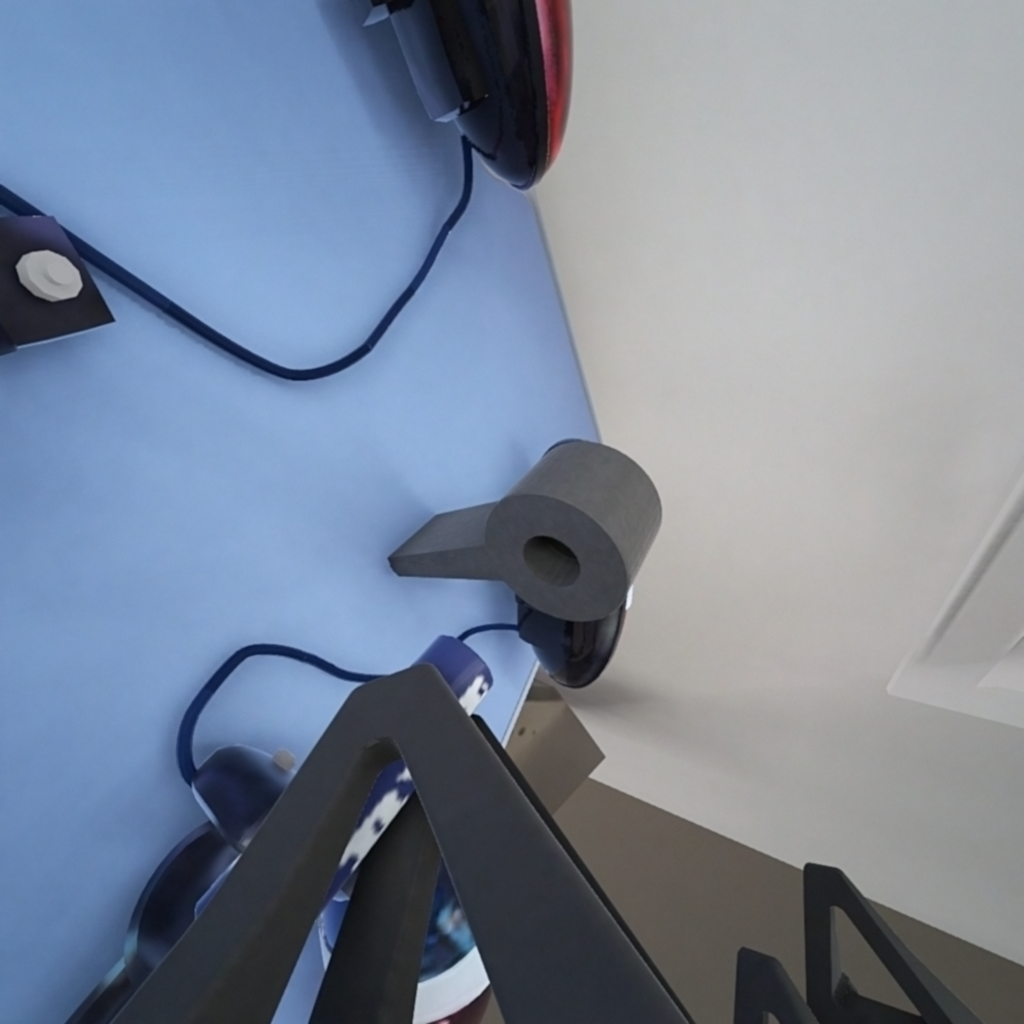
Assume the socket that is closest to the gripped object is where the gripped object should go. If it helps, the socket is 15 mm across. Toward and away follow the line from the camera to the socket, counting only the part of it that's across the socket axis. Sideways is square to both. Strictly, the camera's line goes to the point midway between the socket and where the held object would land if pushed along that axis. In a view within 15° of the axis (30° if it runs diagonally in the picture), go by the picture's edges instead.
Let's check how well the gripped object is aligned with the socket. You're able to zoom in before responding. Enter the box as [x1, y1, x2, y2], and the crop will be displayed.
[380, 460, 620, 700]
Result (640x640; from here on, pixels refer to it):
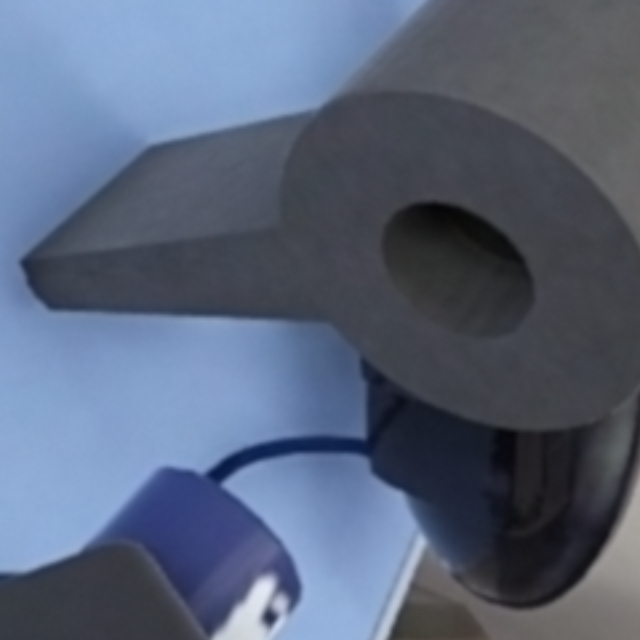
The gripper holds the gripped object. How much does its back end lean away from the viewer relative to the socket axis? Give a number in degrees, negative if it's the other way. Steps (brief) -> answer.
If it were straight, the gripped object would be seen about 62° from end-on
It's seen about 71° from end-on
Its back end leans 71 - 62 = 9° away from the viewer, so its leading end points toward the viewer
Answer: 9
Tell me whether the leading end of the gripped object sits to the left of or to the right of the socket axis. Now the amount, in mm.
Left, 2.2 mm
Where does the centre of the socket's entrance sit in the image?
(455, 271)
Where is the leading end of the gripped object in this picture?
(237, 520)
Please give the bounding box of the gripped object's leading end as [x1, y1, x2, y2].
[163, 450, 314, 588]
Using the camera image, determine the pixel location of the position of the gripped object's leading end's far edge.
(219, 546)
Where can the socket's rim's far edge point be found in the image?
(422, 315)
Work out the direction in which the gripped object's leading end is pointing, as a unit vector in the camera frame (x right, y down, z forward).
[0.57, -0.59, 0.57]
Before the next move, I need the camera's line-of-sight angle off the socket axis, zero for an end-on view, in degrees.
48°
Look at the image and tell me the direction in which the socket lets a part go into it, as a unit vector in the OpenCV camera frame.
[0.49, -0.53, 0.69]
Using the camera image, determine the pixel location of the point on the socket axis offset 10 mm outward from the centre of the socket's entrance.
(403, 343)
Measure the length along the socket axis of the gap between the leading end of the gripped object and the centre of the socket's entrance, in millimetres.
32.2 mm
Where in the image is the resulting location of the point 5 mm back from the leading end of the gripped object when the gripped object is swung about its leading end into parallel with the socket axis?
(197, 573)
